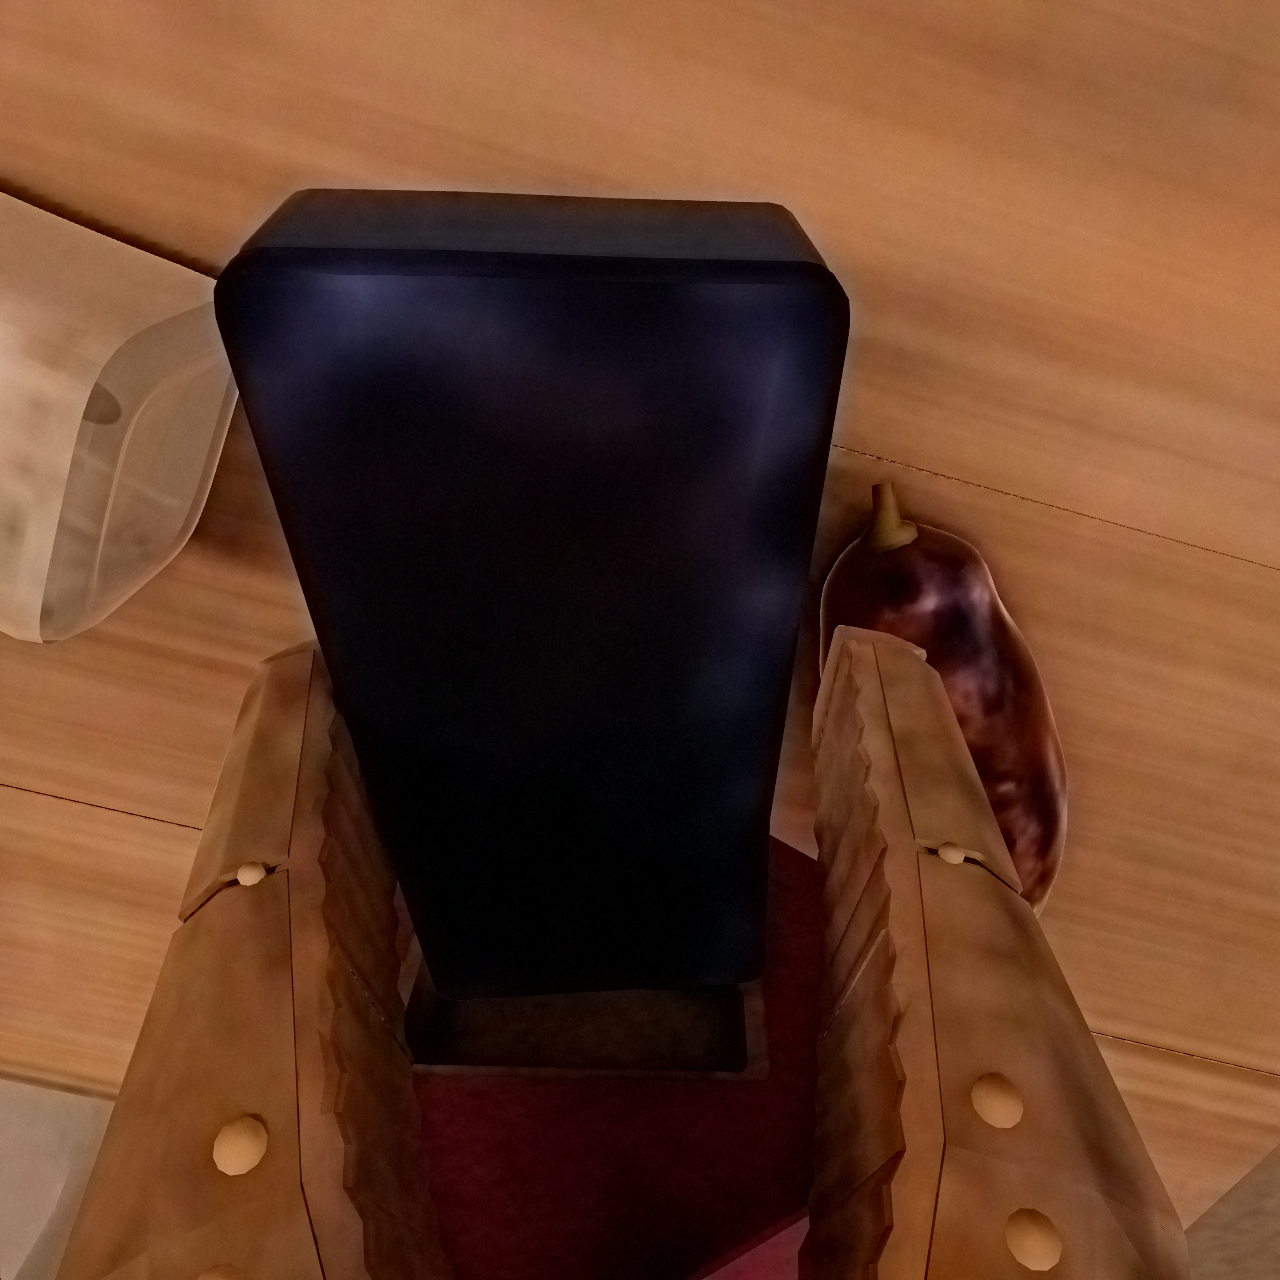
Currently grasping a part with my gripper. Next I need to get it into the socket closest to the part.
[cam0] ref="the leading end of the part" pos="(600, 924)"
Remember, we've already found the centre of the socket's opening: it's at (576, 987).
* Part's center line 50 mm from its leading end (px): (586, 737)
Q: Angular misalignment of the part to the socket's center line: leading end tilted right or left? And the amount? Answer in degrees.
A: Right, 0.5°
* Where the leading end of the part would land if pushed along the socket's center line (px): (602, 959)
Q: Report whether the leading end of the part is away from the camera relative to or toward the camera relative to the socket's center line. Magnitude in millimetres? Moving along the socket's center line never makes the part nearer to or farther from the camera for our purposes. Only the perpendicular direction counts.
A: Away, 6 mm
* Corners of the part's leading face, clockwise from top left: (458, 869), (737, 853), (760, 986), (442, 1005)
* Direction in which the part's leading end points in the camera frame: [0.02, 0.77, 0.63]
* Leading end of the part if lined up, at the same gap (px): (573, 952)
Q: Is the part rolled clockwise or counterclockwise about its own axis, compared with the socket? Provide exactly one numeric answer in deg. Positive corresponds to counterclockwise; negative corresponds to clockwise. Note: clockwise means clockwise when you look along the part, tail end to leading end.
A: 5.6
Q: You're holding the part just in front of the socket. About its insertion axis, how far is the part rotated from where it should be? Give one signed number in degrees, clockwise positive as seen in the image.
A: -5.6°
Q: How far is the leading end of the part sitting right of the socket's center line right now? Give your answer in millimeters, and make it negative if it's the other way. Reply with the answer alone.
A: 5
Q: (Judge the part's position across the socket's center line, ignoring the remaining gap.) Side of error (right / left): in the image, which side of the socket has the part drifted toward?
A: Right
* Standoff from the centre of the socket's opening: 10 mm
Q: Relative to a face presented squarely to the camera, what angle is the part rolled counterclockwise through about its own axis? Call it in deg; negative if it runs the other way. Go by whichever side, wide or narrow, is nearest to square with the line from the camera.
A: -2.2
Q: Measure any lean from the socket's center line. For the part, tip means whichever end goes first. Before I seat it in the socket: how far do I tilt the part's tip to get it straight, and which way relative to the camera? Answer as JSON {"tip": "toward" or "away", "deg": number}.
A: {"tip": "toward", "deg": 9.4}
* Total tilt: 9.4°
